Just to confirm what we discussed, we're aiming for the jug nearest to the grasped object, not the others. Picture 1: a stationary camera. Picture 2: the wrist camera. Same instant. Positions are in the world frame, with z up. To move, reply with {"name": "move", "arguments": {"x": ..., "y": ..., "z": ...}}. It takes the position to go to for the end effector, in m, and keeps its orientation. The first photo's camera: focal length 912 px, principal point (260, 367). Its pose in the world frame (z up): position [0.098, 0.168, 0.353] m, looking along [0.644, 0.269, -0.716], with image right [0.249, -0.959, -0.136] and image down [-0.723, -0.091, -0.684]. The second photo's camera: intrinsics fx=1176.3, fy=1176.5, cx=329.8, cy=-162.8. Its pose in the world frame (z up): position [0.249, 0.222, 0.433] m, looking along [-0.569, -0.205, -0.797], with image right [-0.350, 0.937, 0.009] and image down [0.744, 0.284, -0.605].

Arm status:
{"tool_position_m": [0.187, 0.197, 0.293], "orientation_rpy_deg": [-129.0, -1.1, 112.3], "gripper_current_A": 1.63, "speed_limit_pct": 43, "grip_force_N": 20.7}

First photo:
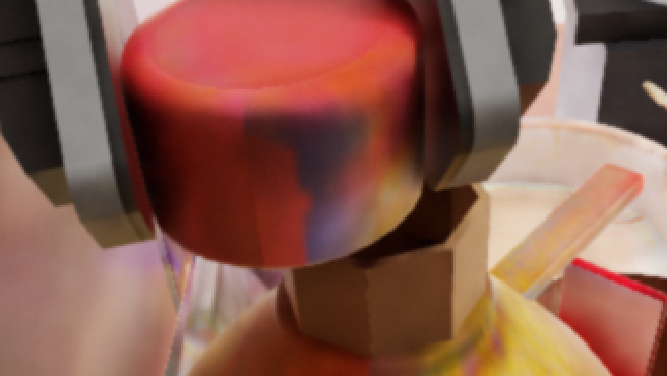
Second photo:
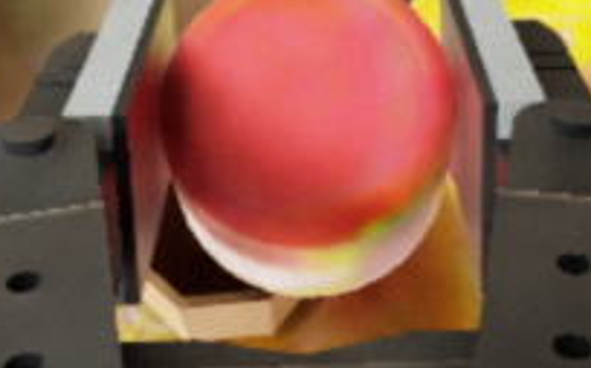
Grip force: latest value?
20.7 N

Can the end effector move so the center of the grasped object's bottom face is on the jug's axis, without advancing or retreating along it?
{"name": "move", "arguments": {"x": 0.194, "y": 0.186, "z": 0.293}}
